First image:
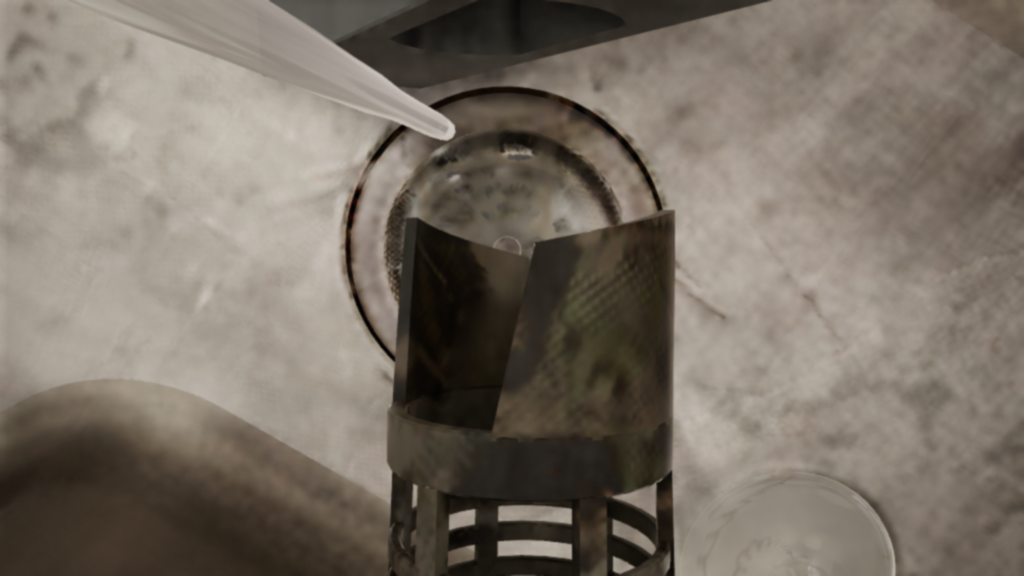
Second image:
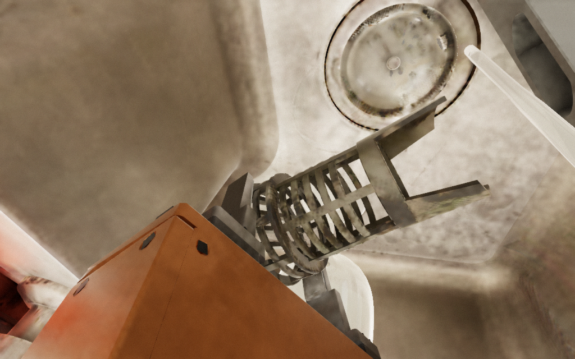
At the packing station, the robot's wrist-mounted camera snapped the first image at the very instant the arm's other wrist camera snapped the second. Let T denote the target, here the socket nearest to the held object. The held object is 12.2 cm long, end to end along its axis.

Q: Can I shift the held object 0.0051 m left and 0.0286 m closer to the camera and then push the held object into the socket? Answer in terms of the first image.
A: No. That move goes the wrong way. Tilt the held object's back end 9° farther from the camera, pivoting on its leading end. Shift the held object 0.0051 m left and 0.0286 m farther from the camera. Then push it straight in.
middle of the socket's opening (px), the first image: [503, 32]
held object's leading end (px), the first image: [531, 213]
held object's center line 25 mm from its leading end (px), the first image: [530, 347]
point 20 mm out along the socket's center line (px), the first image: [504, 125]
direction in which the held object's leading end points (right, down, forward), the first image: [0.01, -1.00, 0.00]
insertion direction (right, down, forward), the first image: [-0.02, -0.99, -0.16]
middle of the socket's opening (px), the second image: [538, 66]
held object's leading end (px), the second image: [468, 143]
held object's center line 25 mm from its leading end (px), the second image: [416, 167]
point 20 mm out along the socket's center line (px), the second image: [489, 89]
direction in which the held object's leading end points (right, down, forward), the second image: [0.81, -0.44, -0.40]
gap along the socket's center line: 0.0385 m
